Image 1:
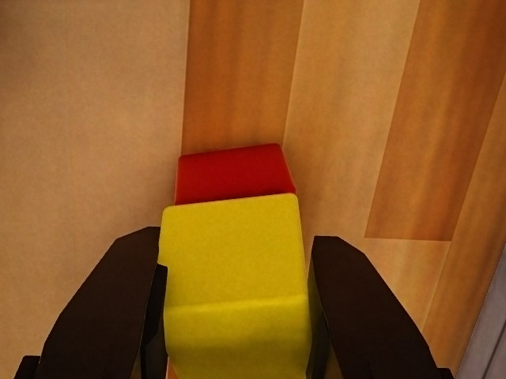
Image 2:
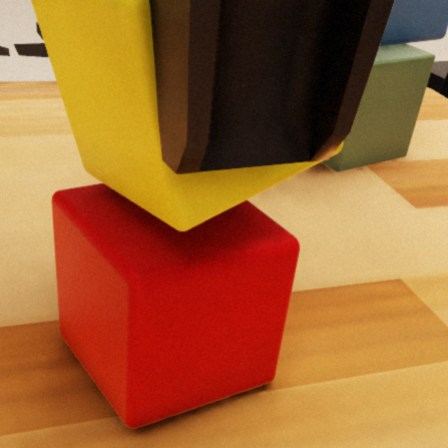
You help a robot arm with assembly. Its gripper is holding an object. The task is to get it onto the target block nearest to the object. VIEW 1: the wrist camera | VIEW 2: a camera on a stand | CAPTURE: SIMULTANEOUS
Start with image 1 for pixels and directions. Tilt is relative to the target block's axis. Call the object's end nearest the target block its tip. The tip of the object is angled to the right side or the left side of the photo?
It is angled to the right side.
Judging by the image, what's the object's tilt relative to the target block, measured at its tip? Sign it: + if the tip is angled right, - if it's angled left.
6°
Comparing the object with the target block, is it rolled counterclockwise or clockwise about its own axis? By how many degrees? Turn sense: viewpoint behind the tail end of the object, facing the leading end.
counterclockwise, 3°
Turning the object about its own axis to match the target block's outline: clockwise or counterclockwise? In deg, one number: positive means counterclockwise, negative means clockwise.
-3
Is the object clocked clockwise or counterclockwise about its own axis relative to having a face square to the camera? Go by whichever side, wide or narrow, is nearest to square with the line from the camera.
counterclockwise
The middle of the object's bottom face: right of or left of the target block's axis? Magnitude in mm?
left, 0.5 mm
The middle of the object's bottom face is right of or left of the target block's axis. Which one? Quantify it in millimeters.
left, 0.5 mm
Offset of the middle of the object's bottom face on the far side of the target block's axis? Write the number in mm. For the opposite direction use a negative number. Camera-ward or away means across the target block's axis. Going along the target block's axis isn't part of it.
-6.1
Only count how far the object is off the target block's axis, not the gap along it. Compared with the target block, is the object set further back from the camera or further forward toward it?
Further forward
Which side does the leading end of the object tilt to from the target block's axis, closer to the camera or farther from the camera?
closer
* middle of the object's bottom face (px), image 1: [239, 241]
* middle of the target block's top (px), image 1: [241, 246]
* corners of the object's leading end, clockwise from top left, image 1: [162, 204], [296, 189], [306, 273], [190, 285]
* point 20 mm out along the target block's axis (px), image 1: [249, 296]
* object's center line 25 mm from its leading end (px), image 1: [238, 331]
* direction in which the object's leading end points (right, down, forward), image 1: [-0.02, -0.68, 0.73]
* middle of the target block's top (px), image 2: [173, 212]
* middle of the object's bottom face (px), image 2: [209, 164]
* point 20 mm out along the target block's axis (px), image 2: [182, 79]
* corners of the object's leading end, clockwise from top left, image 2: [83, 174], [229, 108], [347, 153], [182, 238]
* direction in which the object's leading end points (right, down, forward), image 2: [0.17, 0.73, 0.67]
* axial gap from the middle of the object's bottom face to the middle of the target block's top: 6.7 mm
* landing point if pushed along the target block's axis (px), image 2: [205, 204]
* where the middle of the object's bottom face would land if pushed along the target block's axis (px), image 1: [236, 226]
